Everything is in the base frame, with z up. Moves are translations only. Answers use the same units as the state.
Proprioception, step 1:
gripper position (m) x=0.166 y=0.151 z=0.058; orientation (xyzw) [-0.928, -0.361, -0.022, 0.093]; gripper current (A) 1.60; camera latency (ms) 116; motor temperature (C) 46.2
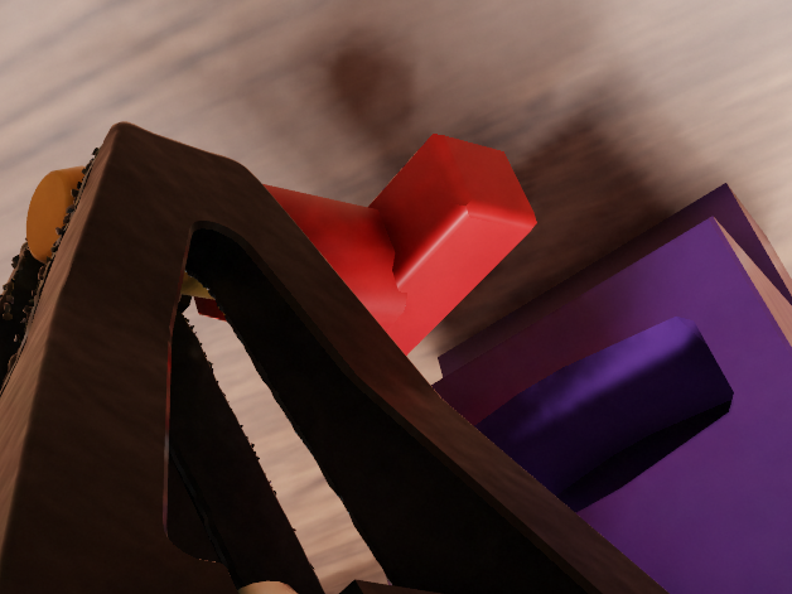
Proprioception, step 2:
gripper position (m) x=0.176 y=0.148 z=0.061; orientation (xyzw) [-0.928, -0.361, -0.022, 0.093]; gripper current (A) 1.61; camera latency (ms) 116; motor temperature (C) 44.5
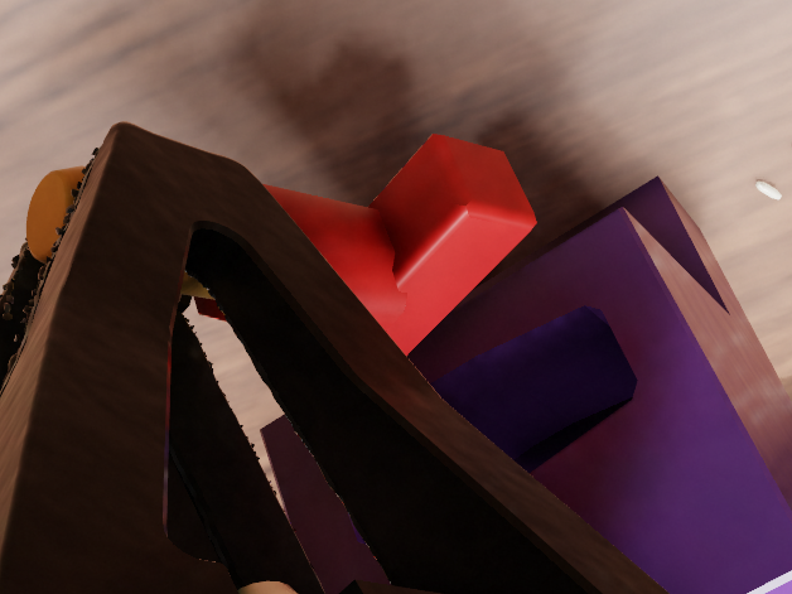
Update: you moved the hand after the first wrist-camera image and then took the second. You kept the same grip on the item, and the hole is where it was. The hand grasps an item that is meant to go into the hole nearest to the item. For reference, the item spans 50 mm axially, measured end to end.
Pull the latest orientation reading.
[-0.928, -0.361, -0.022, 0.093]
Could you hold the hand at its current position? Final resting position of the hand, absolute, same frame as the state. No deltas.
x=0.176 y=0.148 z=0.061
